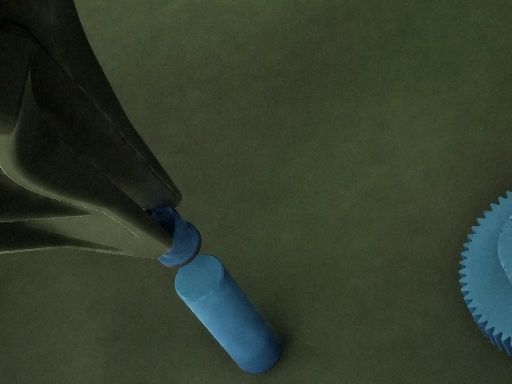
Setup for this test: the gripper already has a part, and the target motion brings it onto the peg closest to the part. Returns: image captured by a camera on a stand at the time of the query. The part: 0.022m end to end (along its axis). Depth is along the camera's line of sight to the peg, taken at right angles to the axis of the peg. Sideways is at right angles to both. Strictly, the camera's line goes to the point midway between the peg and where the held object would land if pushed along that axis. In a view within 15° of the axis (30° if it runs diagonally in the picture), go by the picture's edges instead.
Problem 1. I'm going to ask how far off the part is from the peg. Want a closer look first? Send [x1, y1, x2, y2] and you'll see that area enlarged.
[120, 190, 270, 340]
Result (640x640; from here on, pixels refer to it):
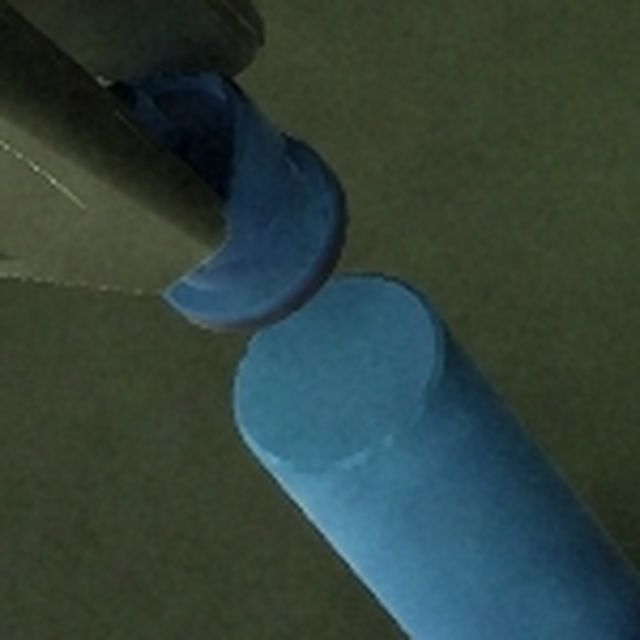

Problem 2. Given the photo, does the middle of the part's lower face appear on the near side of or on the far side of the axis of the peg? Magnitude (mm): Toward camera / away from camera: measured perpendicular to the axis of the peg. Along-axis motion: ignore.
6 mm to the far side

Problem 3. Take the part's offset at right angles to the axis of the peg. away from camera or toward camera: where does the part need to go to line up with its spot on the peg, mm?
toward camera, 6 mm

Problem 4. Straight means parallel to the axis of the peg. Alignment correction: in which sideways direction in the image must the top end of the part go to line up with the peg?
Right

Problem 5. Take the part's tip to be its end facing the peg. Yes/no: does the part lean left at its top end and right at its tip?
yes

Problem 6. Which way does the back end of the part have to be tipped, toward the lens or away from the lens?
Away from the lens
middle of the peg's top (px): (335, 369)
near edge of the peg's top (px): (392, 440)
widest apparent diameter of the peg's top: 231 px
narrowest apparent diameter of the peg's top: 177 px
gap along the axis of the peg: 9 mm
